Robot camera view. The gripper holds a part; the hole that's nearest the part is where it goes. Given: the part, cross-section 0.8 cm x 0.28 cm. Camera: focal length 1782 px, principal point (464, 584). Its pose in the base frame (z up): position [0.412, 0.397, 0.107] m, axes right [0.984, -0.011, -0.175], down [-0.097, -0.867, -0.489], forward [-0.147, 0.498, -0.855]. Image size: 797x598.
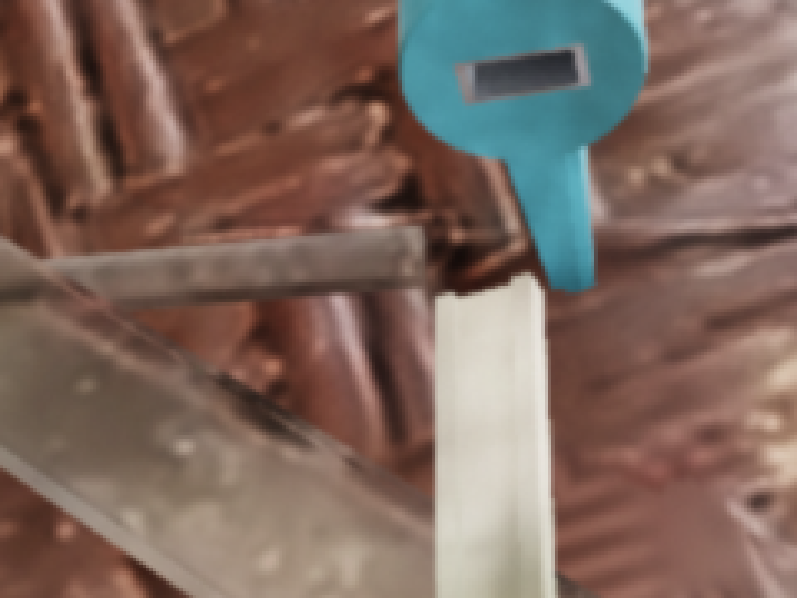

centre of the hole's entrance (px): (522, 74)
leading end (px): (488, 295)
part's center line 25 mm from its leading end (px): (495, 578)
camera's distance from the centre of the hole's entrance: 15.6 cm
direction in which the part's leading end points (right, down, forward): [-0.01, -0.89, 0.46]
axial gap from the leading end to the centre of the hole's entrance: 23.2 mm
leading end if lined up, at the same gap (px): (530, 291)
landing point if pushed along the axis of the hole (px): (484, 79)

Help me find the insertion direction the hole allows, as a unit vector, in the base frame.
[0.00, 1.00, 0.00]

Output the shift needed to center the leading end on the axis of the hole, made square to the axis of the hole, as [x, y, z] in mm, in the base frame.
[3.3, 0.0, -0.1]

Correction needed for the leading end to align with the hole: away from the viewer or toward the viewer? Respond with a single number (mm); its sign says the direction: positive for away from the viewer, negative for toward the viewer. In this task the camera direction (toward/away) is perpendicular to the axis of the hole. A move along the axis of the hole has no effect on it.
-0.3

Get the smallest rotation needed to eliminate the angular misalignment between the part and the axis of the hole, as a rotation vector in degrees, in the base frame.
[-2, 0, 0]

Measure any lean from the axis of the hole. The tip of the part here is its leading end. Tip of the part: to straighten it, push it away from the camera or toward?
Away

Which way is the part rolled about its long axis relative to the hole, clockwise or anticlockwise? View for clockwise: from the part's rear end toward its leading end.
anticlockwise

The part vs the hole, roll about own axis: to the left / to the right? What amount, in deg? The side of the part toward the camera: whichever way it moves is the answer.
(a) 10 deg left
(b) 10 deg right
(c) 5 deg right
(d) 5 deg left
a

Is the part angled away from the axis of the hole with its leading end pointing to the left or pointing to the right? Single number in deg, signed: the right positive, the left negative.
0

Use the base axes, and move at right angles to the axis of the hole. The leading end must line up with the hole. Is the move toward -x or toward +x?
+x

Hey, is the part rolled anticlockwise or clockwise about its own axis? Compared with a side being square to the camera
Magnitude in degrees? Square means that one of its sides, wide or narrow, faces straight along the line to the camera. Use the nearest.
anticlockwise, 20 deg
